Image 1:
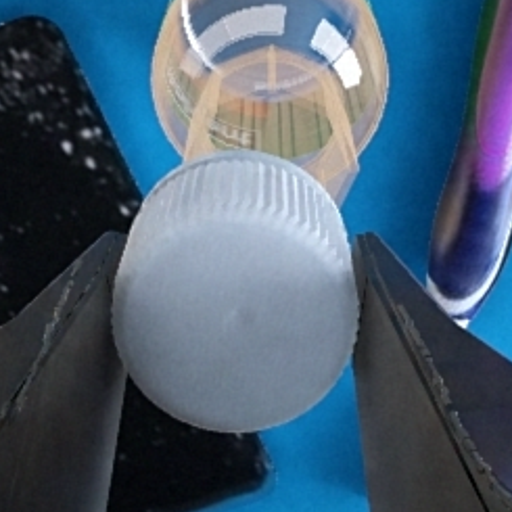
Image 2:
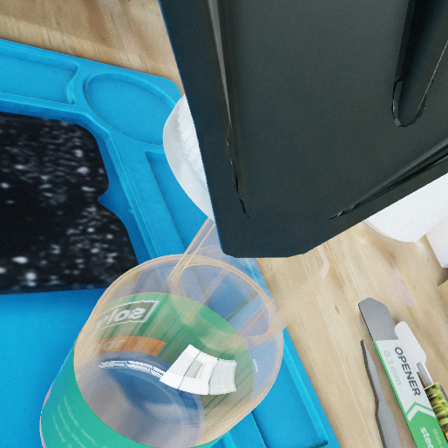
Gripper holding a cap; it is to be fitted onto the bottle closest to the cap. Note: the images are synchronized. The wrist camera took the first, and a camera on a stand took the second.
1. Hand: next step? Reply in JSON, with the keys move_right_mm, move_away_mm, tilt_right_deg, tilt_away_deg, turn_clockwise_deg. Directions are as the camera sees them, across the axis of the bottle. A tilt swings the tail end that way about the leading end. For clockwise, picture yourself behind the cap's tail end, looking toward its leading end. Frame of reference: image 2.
{"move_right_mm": 10.3, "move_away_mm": -0.1, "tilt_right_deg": -6, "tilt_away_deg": -3, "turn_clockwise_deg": 0}

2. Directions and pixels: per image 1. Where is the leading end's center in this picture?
[238, 254]

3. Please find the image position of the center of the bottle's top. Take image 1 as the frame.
[270, 168]

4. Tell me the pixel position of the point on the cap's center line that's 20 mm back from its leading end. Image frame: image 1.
[234, 314]

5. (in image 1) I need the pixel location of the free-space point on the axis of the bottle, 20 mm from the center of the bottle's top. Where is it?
[271, 229]

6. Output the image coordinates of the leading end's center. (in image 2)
[250, 178]

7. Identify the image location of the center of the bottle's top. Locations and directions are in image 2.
[272, 245]

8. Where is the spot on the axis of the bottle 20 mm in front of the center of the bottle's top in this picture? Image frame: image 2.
[327, 179]

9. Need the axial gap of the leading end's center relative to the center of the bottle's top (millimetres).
10 mm

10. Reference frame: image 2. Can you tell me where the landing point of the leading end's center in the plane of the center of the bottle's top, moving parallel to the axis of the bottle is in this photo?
[227, 211]

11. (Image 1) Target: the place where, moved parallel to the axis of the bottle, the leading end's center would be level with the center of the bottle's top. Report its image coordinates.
[240, 223]

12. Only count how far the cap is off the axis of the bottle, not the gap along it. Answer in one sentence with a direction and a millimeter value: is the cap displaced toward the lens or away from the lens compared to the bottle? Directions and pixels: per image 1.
It is displaced 9 mm away from the lens.

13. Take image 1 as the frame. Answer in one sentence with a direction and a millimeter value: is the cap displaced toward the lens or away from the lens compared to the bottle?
It is displaced 9 mm away from the lens.
